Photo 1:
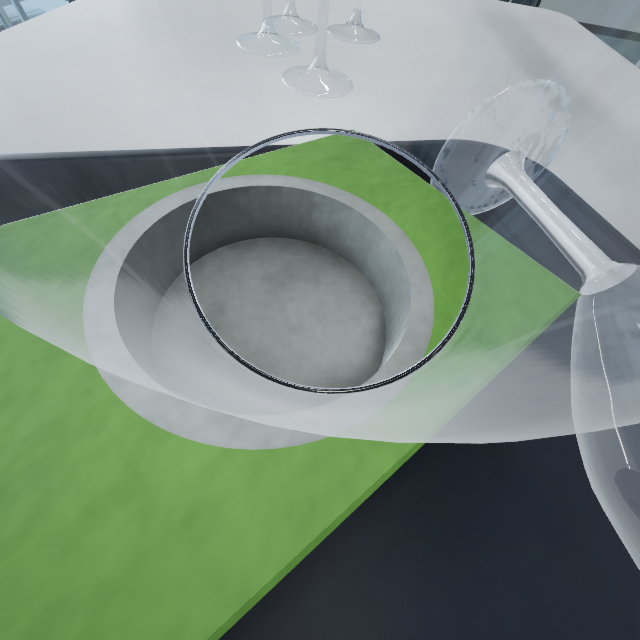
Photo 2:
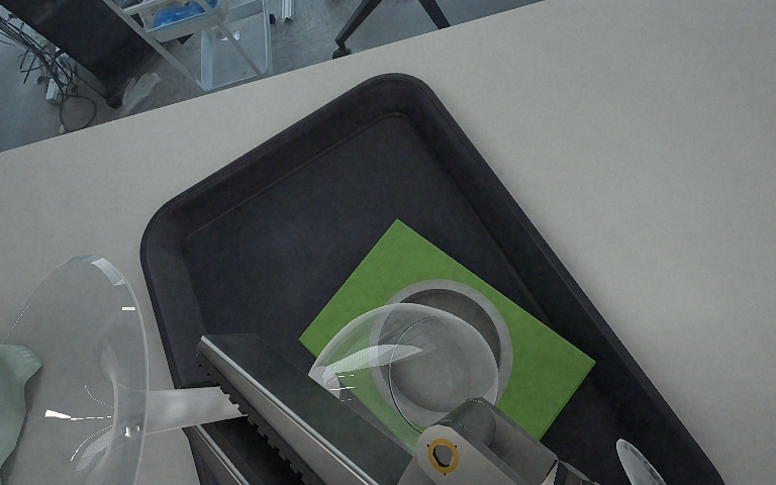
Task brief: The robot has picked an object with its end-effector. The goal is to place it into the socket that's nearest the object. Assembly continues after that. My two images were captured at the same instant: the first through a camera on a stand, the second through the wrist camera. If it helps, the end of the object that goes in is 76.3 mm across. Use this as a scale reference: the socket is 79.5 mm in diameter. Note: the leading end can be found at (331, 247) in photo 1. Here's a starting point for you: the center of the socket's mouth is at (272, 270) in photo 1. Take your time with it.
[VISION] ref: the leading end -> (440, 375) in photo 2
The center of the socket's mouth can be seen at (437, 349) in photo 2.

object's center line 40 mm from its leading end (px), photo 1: (363, 74)
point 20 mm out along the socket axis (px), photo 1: (268, 210)
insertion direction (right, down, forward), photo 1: [-0.10, 0.53, 0.84]
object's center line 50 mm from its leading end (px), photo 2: (399, 380)
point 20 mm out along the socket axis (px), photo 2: (434, 348)
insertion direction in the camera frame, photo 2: [0.22, 0.29, 0.93]
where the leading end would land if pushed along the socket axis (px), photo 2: (441, 374)
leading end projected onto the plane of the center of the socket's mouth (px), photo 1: (326, 278)
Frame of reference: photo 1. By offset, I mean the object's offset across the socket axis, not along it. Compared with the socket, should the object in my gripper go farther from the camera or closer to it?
It should go farther from the camera.
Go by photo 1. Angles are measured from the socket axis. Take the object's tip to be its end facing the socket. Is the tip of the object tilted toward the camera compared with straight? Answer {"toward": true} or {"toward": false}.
{"toward": false}
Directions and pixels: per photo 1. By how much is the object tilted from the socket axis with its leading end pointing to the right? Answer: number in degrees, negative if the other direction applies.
2
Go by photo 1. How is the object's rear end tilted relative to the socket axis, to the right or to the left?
left
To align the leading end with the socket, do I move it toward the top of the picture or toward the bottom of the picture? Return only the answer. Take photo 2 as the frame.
up
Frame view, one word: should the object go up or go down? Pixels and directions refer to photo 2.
up
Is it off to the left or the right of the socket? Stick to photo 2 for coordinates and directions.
right
